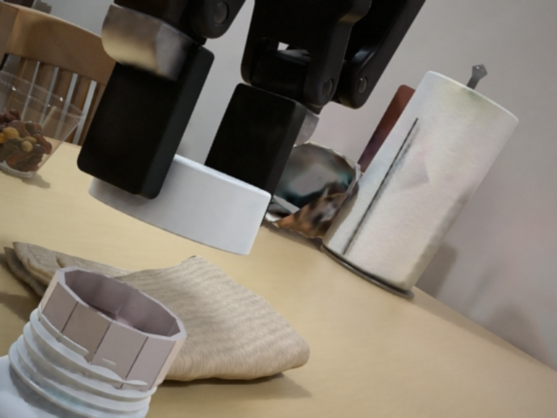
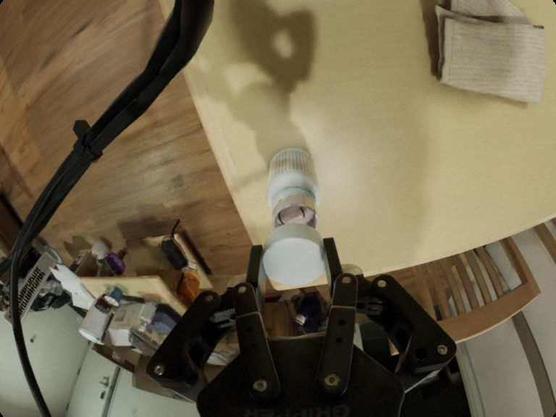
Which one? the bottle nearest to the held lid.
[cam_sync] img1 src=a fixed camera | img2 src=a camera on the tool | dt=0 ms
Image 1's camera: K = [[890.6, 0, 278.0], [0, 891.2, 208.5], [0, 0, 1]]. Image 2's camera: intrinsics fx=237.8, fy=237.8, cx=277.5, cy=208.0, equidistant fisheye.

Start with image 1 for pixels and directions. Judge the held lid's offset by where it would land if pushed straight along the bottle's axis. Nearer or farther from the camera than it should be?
nearer
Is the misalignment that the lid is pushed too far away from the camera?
No
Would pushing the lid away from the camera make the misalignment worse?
No
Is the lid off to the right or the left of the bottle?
It's off to the right.
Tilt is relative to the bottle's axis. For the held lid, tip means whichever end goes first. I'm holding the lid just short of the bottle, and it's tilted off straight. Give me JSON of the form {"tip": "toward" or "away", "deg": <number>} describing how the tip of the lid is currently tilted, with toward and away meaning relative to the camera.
{"tip": "toward", "deg": 5}
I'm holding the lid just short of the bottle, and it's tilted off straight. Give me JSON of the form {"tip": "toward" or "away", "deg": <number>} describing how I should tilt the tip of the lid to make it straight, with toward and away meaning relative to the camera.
{"tip": "away", "deg": 5}
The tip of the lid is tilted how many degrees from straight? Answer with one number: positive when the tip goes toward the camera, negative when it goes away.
+5°
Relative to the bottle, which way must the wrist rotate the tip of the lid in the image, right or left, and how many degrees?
Left, 6 degrees
